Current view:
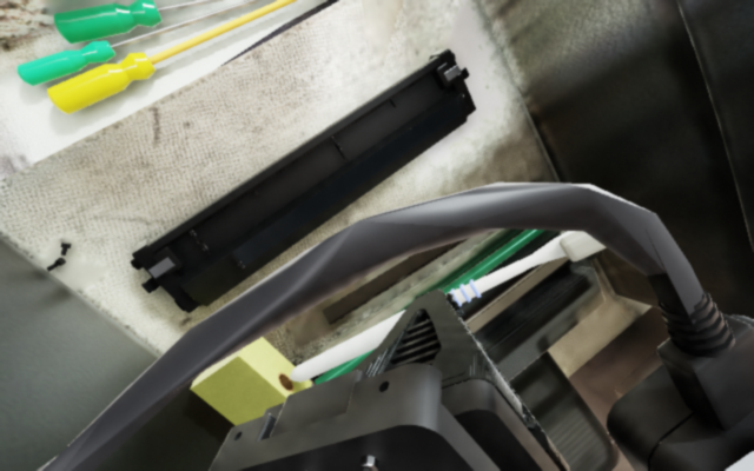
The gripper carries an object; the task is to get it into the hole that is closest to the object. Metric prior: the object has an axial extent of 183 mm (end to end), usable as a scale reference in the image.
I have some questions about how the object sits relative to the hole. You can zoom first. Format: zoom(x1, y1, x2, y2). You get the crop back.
zoom(250, 310, 370, 430)
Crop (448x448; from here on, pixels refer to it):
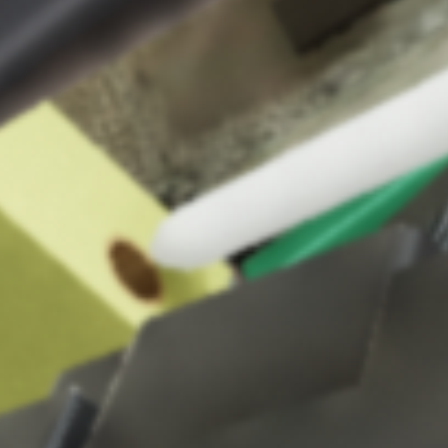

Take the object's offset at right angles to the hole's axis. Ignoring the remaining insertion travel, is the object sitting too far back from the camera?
No.

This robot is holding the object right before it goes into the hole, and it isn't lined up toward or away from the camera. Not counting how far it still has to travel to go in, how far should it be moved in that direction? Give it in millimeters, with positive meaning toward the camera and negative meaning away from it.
-2 mm

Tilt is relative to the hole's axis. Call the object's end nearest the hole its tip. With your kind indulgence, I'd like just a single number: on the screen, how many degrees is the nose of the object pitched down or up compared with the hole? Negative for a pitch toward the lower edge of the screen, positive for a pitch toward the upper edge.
+4°
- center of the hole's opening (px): [134, 271]
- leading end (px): [157, 254]
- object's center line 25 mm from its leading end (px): [279, 195]
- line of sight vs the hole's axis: 47 degrees
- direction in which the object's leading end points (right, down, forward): [-0.80, 0.49, 0.34]
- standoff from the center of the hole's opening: 7 mm
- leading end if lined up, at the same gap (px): [164, 252]
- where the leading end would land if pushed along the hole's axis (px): [127, 273]
